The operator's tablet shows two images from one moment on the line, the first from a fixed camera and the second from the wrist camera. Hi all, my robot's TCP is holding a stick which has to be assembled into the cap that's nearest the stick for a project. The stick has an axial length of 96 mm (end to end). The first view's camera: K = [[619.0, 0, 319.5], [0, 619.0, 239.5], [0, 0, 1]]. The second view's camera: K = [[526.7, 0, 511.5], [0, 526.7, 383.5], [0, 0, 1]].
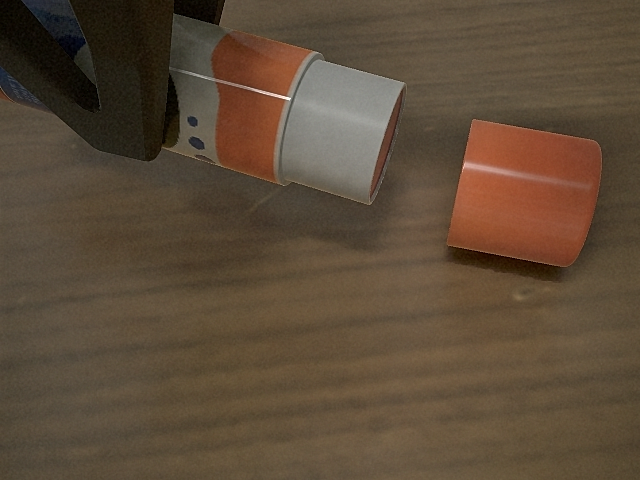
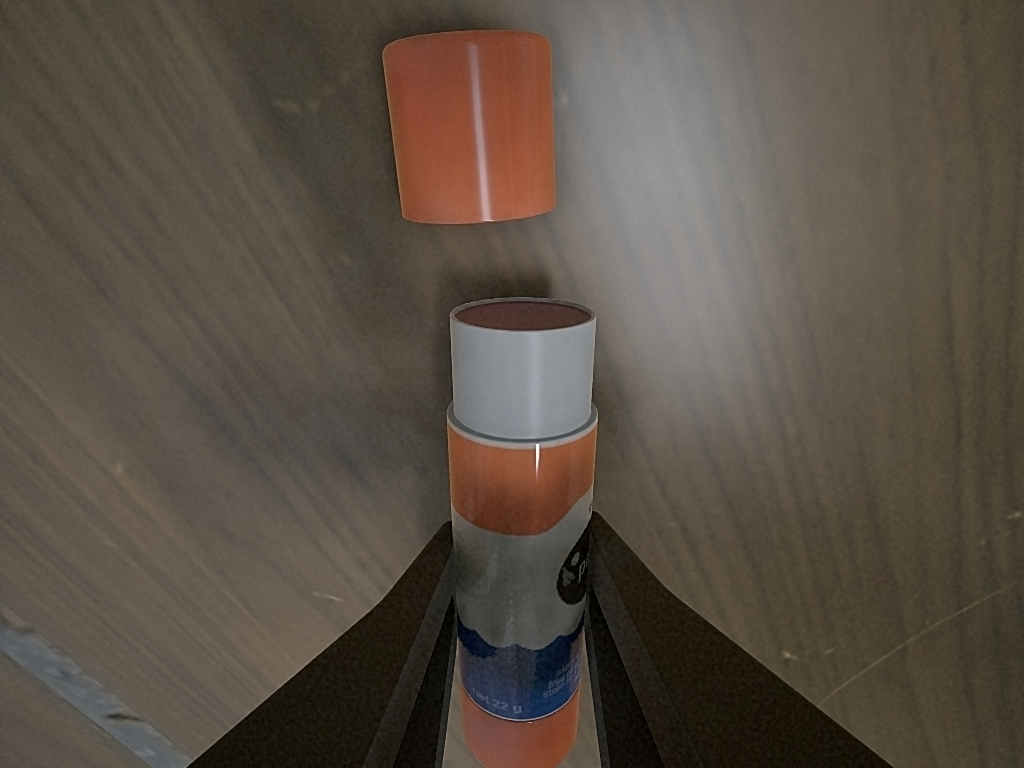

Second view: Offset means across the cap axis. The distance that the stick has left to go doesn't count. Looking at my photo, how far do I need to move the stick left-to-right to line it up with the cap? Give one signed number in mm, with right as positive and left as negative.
-6.4 mm
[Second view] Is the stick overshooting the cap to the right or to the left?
right
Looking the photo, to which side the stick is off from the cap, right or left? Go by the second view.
Right
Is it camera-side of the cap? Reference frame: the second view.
Yes.
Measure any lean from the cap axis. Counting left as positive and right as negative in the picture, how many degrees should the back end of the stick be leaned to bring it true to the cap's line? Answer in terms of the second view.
-3°
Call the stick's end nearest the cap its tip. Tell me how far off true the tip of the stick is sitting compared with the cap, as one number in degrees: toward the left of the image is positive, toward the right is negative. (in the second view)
-3°
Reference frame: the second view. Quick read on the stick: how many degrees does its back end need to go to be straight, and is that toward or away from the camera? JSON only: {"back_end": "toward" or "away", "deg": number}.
{"back_end": "away", "deg": 6}
